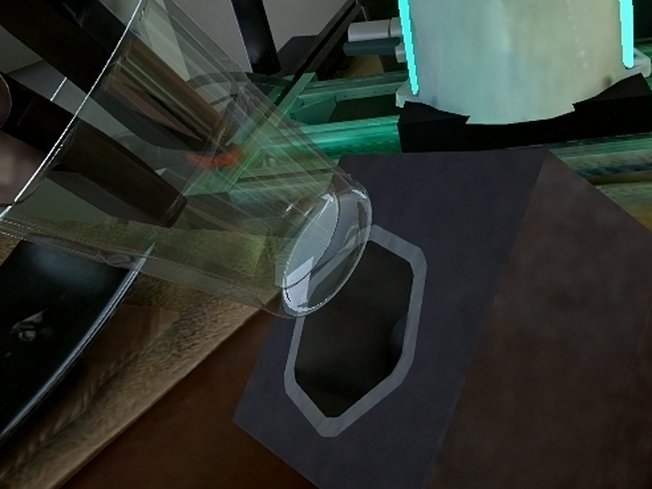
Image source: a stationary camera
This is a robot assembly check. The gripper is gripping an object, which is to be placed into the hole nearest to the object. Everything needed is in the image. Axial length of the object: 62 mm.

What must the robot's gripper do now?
Swing the object's rear end 5° toward the bottom of the picture, pivoting on its leading end. Move the object 13.7 mm toward the bottom of the picture and 0.7 mm further from the camera. Then slide it straight in.
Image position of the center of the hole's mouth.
(349, 324)
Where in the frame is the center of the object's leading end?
(323, 251)
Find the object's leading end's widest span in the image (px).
152
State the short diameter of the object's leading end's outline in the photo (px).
71
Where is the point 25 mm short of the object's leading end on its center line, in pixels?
(235, 198)
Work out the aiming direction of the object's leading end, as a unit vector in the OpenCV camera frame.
[0.70, 0.45, 0.56]
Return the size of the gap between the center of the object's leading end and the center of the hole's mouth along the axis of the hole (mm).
16.0
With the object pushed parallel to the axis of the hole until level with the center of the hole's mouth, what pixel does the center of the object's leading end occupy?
(373, 275)
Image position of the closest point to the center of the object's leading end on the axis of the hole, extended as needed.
(298, 303)
